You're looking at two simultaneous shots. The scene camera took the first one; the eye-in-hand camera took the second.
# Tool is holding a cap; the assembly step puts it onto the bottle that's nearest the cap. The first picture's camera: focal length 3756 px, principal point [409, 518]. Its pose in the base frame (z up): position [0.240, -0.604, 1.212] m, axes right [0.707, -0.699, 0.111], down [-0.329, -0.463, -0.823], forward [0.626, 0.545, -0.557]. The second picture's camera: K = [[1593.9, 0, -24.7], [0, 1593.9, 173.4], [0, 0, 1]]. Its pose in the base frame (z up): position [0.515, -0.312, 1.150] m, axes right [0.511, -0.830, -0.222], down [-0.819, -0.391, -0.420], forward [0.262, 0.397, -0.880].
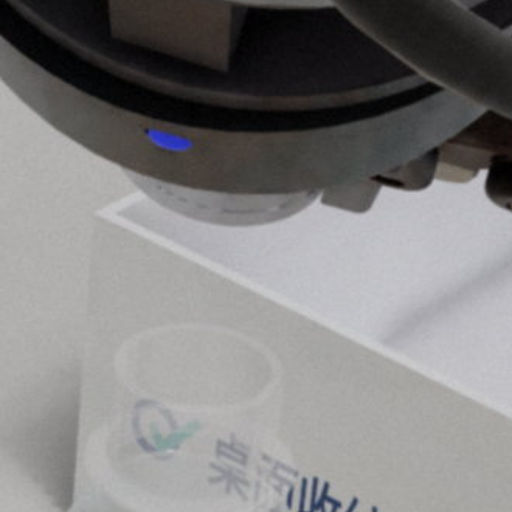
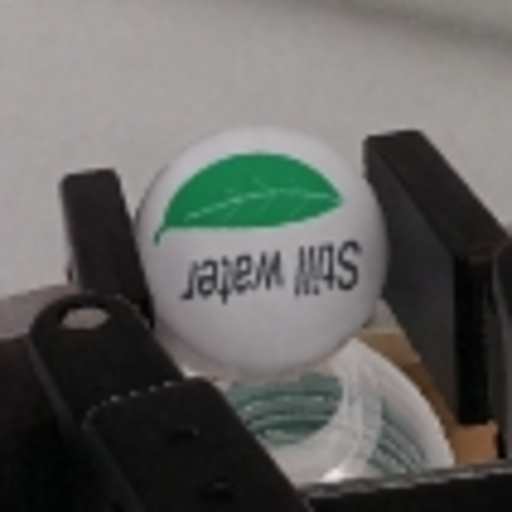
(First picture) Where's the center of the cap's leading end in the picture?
[221, 146]

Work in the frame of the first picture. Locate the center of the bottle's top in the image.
[198, 366]

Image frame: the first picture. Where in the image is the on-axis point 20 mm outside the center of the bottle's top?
[209, 250]

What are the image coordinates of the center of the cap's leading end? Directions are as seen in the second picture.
[247, 264]

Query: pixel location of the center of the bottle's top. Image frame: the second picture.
[271, 376]

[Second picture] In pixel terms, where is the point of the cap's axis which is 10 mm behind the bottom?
[256, 251]

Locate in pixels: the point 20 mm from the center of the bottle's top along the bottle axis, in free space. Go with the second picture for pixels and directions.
[263, 332]

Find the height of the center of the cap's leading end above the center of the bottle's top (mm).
35

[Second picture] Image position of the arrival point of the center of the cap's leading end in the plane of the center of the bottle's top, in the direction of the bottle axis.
[264, 349]

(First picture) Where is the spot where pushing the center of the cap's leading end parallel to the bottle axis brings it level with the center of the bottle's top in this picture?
[201, 351]

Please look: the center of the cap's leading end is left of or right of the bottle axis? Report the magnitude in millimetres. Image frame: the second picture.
0 mm

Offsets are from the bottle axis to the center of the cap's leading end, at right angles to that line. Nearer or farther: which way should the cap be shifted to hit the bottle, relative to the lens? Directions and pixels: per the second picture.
Nearer

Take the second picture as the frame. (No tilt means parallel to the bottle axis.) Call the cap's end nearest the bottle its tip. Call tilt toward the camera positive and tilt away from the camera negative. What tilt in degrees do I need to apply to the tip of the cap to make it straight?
+14.3°

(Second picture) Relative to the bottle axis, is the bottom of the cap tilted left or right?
left

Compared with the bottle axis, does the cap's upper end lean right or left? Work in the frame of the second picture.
right

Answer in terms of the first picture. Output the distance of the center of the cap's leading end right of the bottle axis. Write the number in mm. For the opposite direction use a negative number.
0

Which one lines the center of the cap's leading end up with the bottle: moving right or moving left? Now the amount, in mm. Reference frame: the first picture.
0 mm
